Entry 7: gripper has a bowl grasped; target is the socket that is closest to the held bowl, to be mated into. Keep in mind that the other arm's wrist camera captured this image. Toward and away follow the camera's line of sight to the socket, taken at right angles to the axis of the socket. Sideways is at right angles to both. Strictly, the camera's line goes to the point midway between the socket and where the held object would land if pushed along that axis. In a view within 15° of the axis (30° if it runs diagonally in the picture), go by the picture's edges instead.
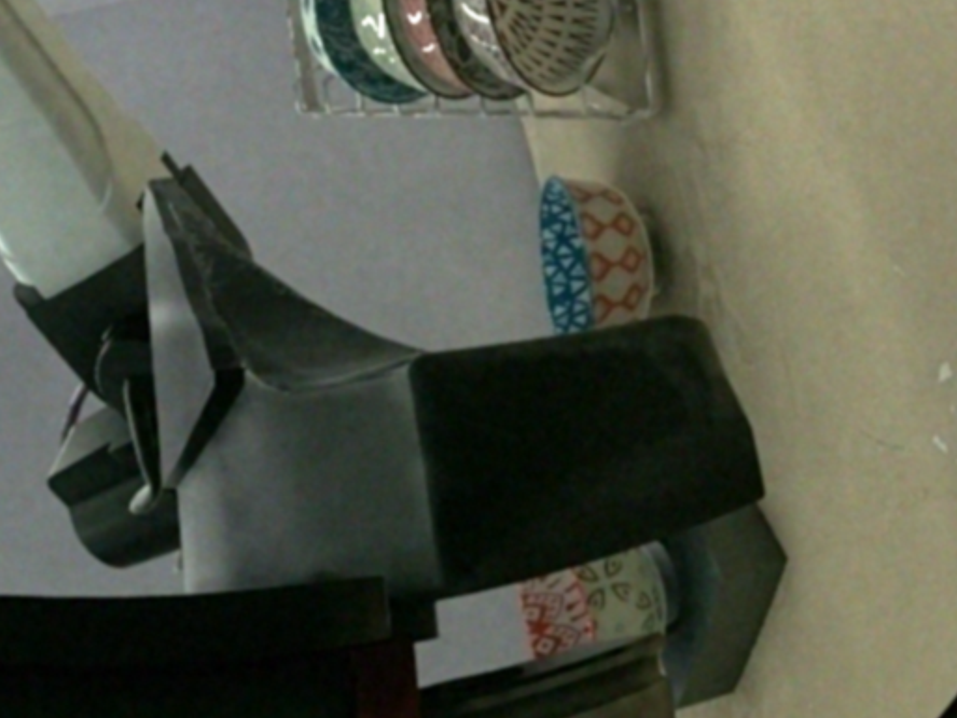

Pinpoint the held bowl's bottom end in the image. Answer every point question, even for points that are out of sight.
[658, 579]
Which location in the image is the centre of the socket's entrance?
[664, 580]
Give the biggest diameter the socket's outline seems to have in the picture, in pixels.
112
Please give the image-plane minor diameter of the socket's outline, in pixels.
35
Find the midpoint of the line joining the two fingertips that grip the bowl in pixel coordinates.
[531, 538]
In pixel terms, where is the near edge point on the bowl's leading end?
[677, 574]
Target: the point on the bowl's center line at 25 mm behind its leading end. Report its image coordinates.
[615, 599]
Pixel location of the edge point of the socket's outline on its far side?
[648, 584]
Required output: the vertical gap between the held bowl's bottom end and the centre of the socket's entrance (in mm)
4.7
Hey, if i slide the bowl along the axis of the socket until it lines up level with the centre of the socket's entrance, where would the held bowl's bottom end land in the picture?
[667, 577]
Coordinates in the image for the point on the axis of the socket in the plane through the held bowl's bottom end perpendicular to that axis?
[656, 582]
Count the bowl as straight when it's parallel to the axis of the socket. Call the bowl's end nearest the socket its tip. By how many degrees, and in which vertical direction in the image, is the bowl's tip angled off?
9.9° up
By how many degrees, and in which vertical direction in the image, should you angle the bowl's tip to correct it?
9.9° down
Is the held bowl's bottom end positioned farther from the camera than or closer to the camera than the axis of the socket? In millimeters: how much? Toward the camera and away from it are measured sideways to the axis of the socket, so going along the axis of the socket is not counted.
Can't tell exactly from this view: somewhere between 16.0 mm closer and 2.0 mm closer. I'd look again from closer, or from another side.
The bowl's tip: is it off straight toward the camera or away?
Away, by 4.7°.
